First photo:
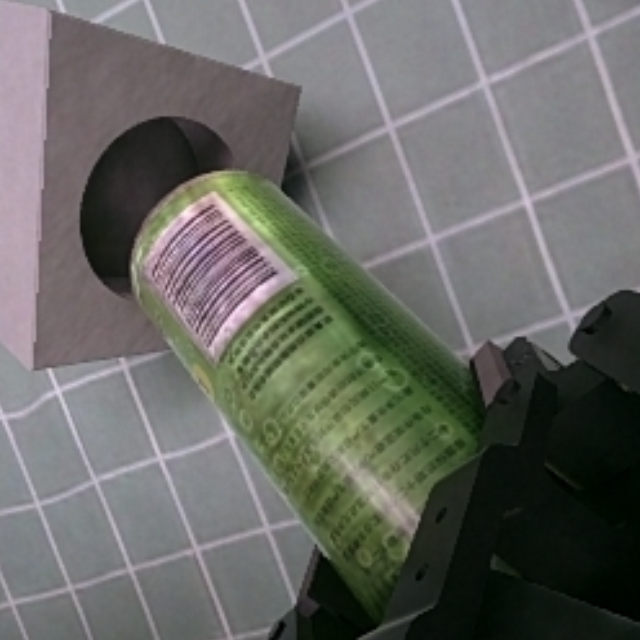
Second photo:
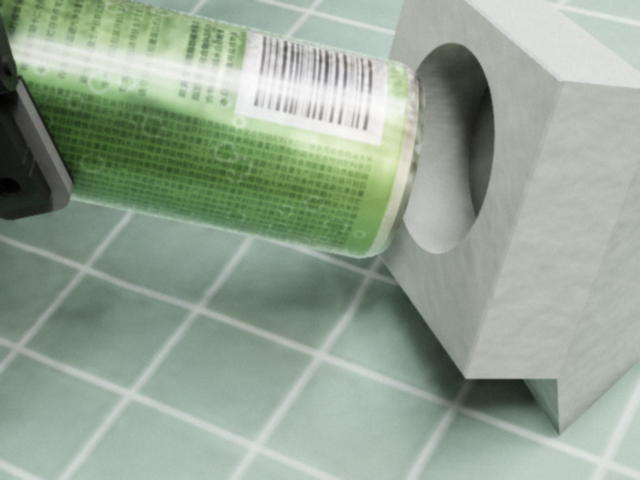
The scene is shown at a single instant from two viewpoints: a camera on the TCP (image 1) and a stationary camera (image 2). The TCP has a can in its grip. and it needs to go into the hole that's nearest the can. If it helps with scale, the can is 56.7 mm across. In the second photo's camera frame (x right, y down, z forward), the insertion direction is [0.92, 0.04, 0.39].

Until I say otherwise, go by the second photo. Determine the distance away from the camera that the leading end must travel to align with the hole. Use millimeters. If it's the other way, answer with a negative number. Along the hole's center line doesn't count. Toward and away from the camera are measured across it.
-9.0
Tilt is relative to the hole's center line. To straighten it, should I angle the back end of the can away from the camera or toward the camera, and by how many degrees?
Toward the camera, 14 degrees
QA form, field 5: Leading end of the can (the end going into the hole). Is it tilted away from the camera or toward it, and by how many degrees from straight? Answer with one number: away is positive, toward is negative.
-14°
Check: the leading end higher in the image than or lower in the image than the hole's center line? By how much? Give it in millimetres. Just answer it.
Lower, 5.6 mm
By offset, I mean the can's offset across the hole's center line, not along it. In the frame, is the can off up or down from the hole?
down
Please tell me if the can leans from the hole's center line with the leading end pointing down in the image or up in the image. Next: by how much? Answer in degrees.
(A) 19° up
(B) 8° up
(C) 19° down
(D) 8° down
D
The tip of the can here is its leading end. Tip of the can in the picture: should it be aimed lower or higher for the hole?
higher
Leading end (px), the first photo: (206, 243)
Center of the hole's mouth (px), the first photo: (170, 217)
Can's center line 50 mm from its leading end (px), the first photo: (297, 345)
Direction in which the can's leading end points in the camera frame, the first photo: [-0.60, -0.66, 0.45]
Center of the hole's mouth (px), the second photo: (440, 148)
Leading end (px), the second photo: (398, 165)
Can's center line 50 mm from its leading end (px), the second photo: (227, 127)
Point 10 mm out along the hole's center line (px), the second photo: (409, 145)
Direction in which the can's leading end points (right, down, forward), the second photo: [0.97, 0.20, 0.16]
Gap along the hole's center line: 8.4 mm
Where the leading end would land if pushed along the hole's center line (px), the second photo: (424, 166)
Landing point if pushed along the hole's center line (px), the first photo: (190, 235)
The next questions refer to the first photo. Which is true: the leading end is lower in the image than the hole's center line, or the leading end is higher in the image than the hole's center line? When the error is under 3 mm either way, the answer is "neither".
neither
